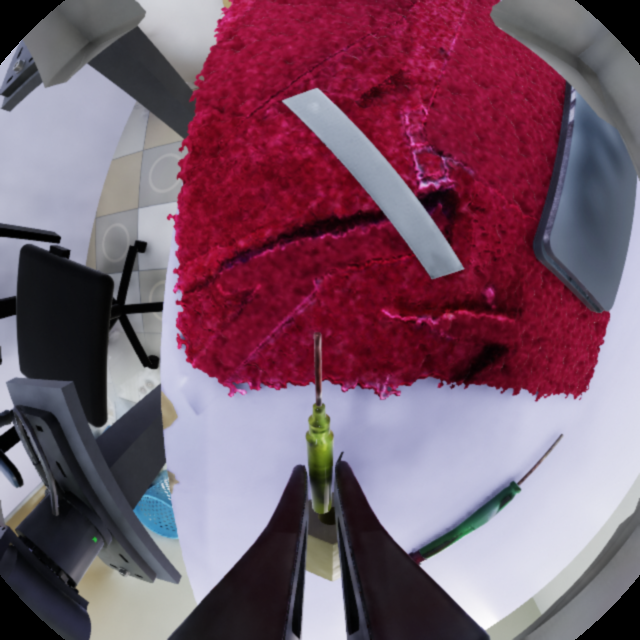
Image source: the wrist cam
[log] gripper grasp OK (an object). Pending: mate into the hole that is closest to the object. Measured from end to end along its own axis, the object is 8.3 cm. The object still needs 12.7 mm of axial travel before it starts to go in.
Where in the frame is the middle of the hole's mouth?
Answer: (331, 515)
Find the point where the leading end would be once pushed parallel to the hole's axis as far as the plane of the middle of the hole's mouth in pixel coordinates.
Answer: (322, 523)
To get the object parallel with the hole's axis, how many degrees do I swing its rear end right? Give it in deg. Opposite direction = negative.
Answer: 0
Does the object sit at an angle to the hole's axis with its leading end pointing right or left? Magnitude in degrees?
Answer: 0°
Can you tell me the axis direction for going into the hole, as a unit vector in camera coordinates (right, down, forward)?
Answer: [0.02, 0.98, 0.21]
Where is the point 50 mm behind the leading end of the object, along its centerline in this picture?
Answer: (319, 429)
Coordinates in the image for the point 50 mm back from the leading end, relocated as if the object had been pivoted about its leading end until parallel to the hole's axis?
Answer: (318, 409)
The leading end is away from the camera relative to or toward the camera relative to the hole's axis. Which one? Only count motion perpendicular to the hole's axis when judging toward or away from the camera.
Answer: toward
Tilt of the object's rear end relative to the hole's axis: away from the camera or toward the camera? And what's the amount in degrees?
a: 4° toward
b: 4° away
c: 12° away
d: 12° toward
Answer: d
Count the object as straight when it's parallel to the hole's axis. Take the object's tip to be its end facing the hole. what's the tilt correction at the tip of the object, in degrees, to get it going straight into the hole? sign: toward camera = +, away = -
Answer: +12°
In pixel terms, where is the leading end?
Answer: (321, 506)
